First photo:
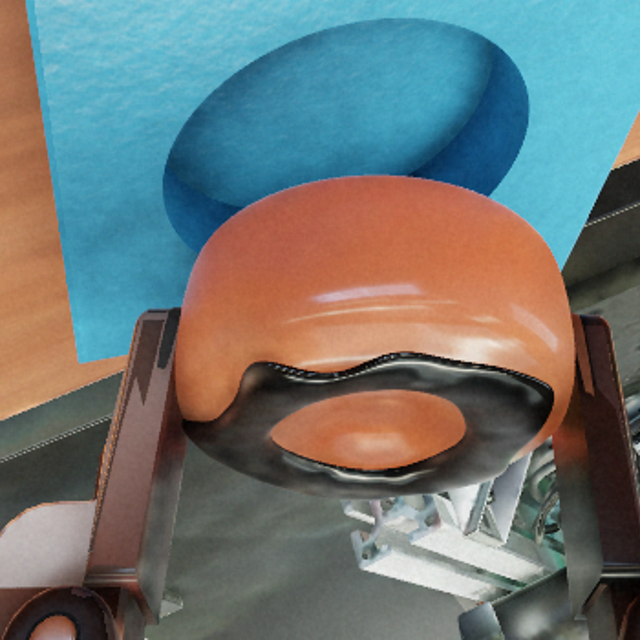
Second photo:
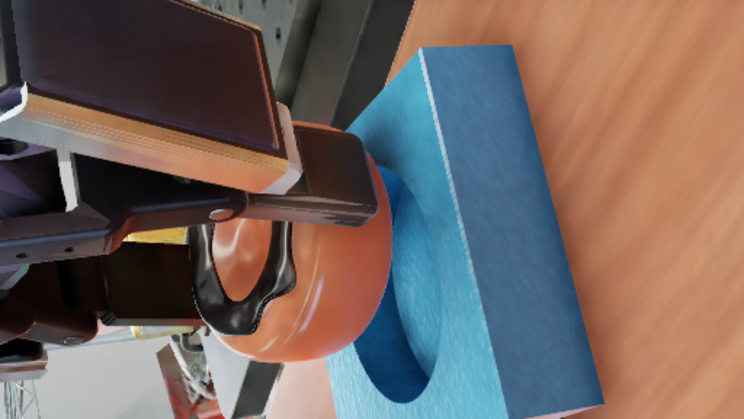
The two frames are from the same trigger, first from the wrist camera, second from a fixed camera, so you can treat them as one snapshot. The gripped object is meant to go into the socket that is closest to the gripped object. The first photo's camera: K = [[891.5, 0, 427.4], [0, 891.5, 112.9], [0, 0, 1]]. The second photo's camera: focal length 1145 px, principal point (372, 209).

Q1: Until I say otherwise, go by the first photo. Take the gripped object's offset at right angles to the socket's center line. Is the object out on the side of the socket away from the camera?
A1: Yes
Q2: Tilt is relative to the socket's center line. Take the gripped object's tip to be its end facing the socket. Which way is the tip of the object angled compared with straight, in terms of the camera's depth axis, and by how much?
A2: Away from the camera, 4°
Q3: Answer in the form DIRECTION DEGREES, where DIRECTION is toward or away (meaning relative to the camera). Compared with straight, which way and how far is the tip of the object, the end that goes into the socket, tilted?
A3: away 4
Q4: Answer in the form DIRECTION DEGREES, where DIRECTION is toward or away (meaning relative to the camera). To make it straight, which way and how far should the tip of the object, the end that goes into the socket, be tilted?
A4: toward 4
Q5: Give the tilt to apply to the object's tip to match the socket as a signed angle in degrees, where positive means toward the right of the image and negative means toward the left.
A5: -17°
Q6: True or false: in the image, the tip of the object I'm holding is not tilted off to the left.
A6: True
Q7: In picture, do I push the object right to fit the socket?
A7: Yes
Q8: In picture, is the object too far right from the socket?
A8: No
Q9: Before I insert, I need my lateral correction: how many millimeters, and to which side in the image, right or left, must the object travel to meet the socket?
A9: 3.4 mm, right
